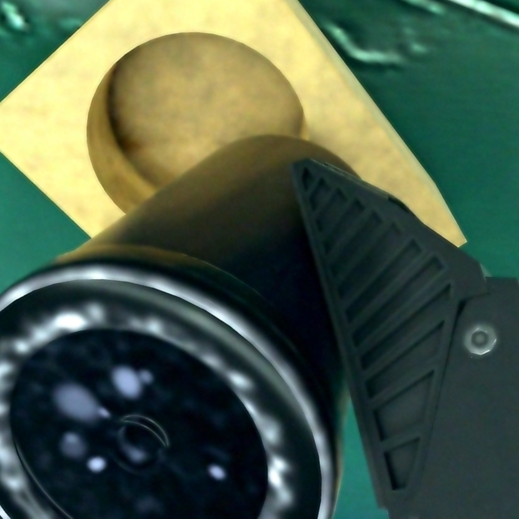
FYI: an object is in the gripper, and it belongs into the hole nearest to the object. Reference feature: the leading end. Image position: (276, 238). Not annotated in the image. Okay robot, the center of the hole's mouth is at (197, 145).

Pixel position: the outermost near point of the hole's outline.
(203, 32)
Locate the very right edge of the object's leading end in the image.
(382, 257)
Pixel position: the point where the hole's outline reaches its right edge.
(307, 155)
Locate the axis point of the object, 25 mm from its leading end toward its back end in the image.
(254, 271)
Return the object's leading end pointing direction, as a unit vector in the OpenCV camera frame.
[0.25, -0.34, 0.91]
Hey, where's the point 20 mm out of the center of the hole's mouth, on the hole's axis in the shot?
(190, 173)
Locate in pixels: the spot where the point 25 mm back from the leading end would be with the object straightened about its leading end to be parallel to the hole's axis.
(278, 285)
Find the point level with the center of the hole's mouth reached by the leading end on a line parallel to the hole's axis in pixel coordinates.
(276, 221)
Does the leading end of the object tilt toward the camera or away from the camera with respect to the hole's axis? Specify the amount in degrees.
7° away
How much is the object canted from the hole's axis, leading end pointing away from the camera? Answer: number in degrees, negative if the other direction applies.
7
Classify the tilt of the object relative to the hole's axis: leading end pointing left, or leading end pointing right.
right
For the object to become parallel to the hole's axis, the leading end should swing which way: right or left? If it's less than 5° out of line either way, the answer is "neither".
left
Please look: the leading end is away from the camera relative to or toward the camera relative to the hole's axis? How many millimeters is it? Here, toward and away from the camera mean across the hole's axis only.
22.0 mm away
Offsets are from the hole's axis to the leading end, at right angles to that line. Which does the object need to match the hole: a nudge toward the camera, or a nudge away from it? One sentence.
It needs a nudge toward the camera.
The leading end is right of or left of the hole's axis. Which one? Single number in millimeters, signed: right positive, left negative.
24.8
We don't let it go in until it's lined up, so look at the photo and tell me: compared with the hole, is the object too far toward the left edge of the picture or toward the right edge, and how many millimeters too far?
Toward the right edge, 24.8 mm
